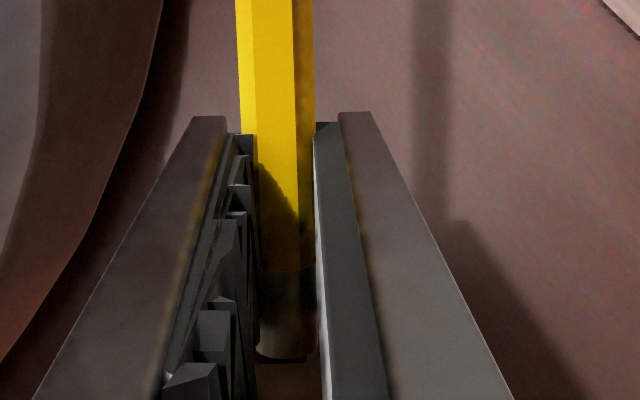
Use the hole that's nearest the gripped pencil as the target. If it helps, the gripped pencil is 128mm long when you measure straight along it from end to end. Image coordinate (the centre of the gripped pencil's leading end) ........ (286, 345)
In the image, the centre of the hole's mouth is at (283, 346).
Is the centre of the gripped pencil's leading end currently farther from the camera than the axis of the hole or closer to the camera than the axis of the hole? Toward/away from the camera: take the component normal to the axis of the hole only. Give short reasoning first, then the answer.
Leading end at (286, 345), hole at (283, 346)
Gap along the axis ≈ 2.0 mm
Pushed straight in, it lands at (287, 361)
Its miss has a component of 15.1 px closer to the camera
Scale that way ≈ 3.61 px/mm
Offset = 15.1 / 3.61 = 4.2 mm
=> Closer
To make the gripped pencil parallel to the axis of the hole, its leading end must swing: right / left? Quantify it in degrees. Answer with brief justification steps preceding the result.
Leading end at (286, 345)
30 mm back along its center line: (276, 81)
If it were straight, that would be at (278, 81)
The difference has a component of 1.9 px left
At about 9.46 px/mm, that's 1.9 / 9.46 = 0.2 mm
Its rear end leans asin(0.2 / 30) = 0° that way
=> 0°
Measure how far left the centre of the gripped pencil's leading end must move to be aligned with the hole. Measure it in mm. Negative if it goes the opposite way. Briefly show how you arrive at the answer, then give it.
Leading end at (286, 345), hole at (283, 346)
Gap along the axis ≈ 2.0 mm
Pushed straight in, it lands at (287, 361)
Its miss has a component of 3.2 px right
Scale that way ≈ 8.47 px/mm
Offset = 3.2 / 8.47 = 0.4 mm
=> 0.4
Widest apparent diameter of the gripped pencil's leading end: 62 px
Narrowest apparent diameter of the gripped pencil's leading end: 25 px
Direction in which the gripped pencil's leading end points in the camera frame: [0.03, 0.98, 0.21]
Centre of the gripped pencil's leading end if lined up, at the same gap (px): (283, 331)
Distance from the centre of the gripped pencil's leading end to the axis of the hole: 4.2 mm
